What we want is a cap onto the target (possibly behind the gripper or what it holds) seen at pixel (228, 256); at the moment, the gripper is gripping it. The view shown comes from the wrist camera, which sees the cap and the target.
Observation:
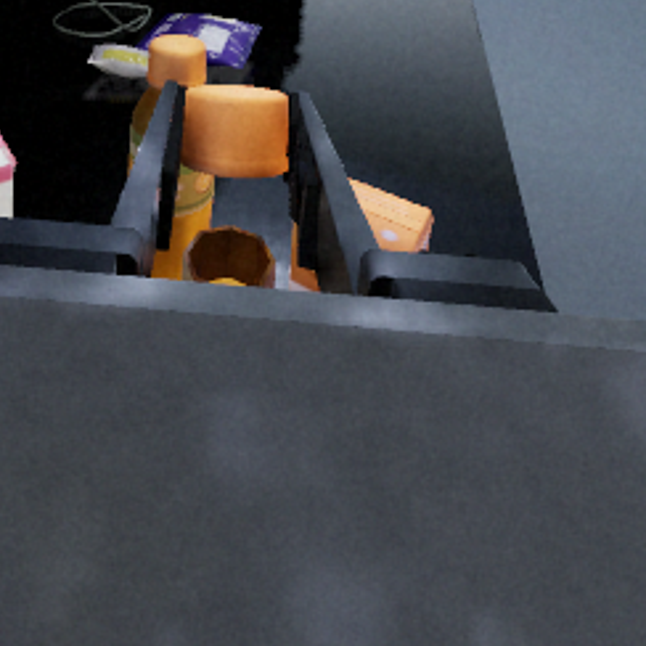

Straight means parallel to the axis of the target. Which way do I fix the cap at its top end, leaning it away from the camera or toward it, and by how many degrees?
Toward the camera, 18°
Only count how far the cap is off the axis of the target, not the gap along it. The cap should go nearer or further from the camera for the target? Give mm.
Nearer, 6.8 mm.
